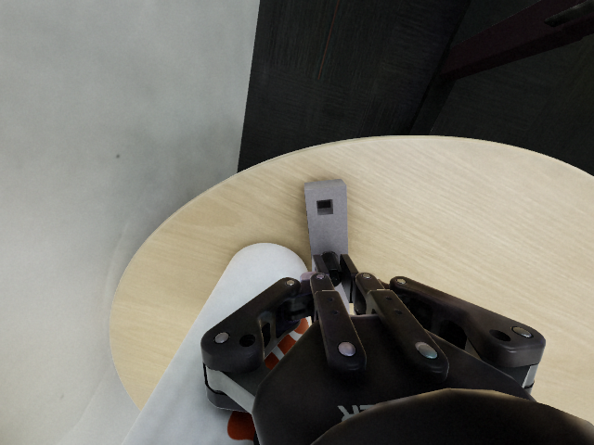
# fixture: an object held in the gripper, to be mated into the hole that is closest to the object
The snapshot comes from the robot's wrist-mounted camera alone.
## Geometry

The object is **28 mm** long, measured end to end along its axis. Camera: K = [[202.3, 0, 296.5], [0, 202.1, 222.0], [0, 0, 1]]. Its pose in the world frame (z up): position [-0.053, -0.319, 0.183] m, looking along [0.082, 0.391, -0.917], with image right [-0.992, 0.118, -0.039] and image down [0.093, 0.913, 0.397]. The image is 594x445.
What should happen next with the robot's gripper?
Tilt the object's back end 7 degrees nearer to the camera, pivoting on its leading end. Move the object 0.0040 m further from the camera. Then push it straight in.

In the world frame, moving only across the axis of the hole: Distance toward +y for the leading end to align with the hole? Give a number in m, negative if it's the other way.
0.0039

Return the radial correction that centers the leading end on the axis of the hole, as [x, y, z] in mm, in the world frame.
[-0.8, 3.9, 0.0]

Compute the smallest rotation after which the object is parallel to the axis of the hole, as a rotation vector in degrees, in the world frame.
[7, 2, 0]

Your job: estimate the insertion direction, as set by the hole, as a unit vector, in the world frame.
[0.00, 0.00, -1.00]

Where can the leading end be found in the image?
(327, 259)

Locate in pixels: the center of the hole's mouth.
(328, 259)

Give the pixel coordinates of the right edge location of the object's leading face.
(336, 257)

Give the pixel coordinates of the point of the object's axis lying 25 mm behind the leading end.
(332, 280)

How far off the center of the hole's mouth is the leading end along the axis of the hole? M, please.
0.0052 m

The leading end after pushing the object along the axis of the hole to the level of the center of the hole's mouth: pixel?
(327, 256)
